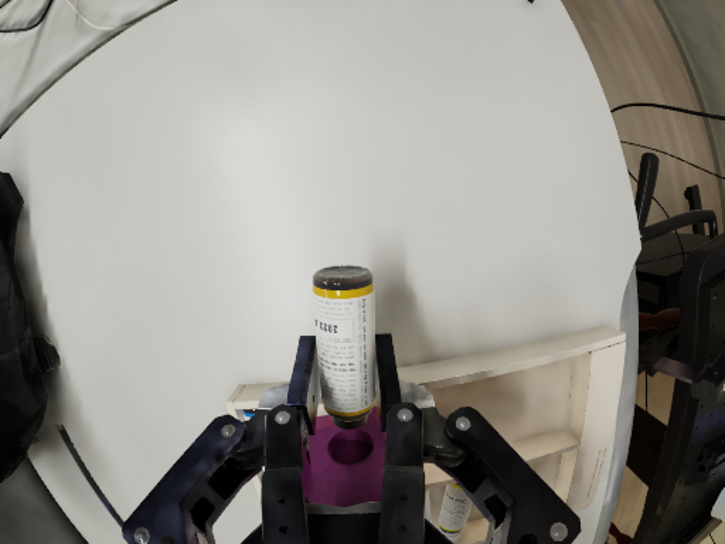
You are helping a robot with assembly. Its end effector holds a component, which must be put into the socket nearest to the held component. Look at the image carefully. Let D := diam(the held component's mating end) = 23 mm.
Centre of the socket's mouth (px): (350, 446)
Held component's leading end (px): (349, 418)
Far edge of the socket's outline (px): (345, 429)
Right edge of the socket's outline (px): (372, 440)
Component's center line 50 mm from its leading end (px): (344, 320)
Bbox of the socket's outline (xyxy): [327, 428, 373, 464]
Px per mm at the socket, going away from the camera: 1.4
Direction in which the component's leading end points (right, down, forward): [0.02, 0.97, 0.25]
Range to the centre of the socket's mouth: 18.3 cm
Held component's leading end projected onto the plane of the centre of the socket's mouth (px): (359, 453)
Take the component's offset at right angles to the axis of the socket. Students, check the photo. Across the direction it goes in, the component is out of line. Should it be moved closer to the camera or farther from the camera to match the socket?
Farther
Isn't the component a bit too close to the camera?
Yes
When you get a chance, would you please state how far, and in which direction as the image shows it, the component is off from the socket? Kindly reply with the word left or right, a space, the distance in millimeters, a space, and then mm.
right 3.5 mm
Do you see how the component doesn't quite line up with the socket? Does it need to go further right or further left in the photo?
It needs to go further left.
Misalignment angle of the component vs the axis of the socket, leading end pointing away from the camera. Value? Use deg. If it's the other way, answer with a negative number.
-6
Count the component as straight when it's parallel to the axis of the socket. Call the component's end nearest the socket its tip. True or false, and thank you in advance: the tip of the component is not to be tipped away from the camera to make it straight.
False
